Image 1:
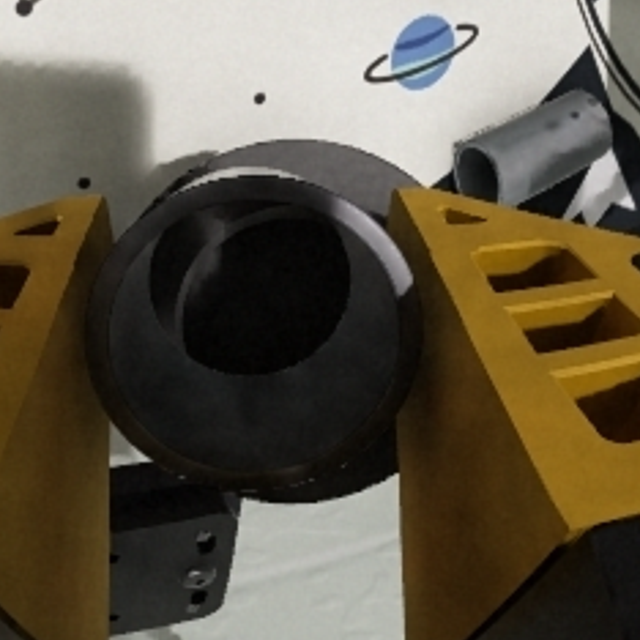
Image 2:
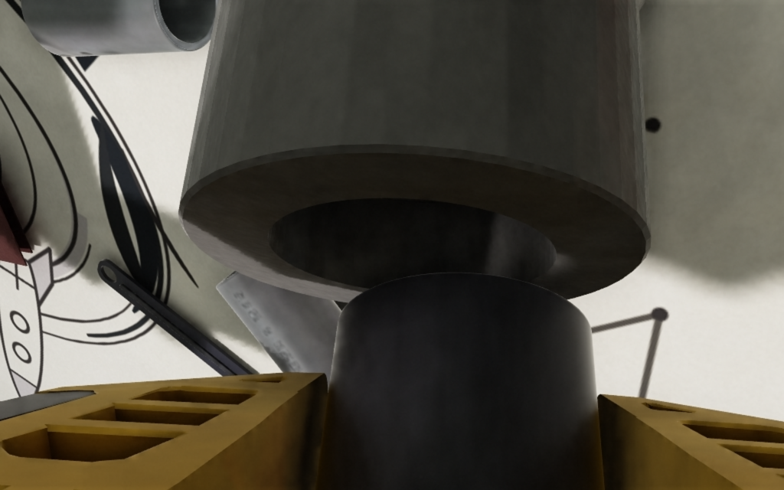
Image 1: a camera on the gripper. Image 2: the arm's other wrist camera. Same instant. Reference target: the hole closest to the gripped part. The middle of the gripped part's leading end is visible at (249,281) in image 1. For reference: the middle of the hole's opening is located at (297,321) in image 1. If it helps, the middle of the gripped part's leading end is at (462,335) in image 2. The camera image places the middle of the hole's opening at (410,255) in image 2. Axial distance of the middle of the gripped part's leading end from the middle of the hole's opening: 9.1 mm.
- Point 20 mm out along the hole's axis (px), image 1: (309,320)
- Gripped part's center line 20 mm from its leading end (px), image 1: (252,310)
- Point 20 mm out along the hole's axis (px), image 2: (400,406)
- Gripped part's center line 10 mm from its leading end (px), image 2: (460,405)
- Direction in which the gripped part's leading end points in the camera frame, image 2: [0.08, -0.84, 0.54]
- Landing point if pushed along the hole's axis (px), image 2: (464,271)
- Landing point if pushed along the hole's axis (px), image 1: (248,285)
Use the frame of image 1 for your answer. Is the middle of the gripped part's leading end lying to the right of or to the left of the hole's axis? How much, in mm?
7.5 mm left
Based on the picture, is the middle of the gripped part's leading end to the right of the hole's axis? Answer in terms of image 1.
No
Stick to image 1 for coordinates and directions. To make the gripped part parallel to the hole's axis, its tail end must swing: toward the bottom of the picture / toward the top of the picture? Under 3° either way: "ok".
Up
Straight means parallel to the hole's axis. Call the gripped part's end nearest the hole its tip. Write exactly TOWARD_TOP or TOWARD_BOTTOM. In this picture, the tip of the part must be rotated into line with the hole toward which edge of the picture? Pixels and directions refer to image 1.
TOWARD_BOTTOM
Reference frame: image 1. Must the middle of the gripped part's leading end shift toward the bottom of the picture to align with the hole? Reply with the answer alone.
Yes
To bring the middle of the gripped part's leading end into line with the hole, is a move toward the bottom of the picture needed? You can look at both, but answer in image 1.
Yes
